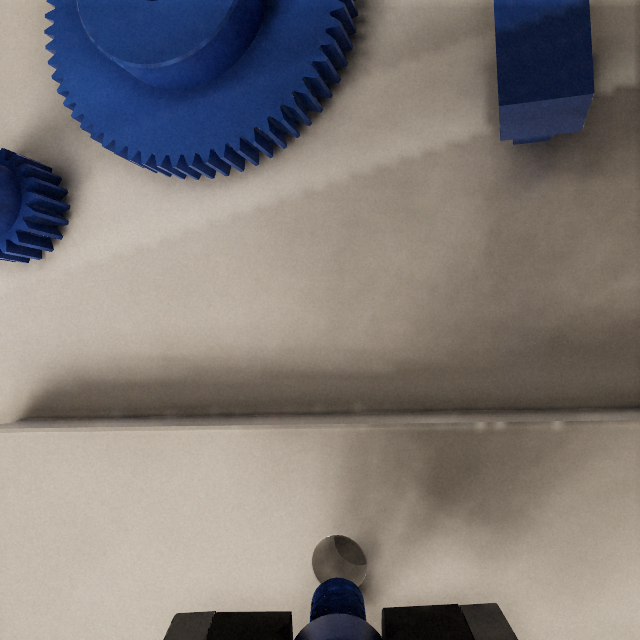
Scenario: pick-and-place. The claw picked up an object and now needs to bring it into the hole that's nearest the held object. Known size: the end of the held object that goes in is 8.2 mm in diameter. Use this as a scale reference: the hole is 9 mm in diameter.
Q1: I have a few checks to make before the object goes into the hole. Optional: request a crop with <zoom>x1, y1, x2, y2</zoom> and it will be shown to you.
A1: <zoom>260, 480, 420, 640</zoom>
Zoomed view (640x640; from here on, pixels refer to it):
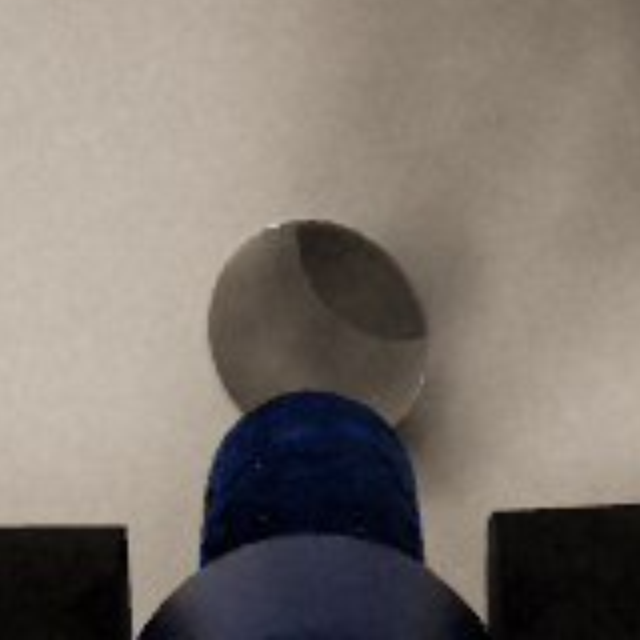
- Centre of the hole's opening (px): (316, 336)
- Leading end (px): (310, 492)
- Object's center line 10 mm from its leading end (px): (312, 599)
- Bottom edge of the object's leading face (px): (310, 601)
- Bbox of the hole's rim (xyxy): [211, 223, 423, 449]
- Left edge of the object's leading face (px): (204, 491)
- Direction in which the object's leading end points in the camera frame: [0.02, 0.06, 1.00]
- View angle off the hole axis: 23°
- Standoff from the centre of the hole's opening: 3.3 mm
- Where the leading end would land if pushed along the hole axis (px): (331, 462)
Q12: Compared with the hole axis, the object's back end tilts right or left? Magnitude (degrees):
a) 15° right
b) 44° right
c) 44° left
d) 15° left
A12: a
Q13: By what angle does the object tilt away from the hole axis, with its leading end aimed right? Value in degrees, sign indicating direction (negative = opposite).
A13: -15
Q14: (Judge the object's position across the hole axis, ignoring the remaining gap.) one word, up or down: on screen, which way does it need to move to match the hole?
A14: up
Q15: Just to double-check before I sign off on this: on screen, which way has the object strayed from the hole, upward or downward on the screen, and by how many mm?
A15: Downward, 4.9 mm
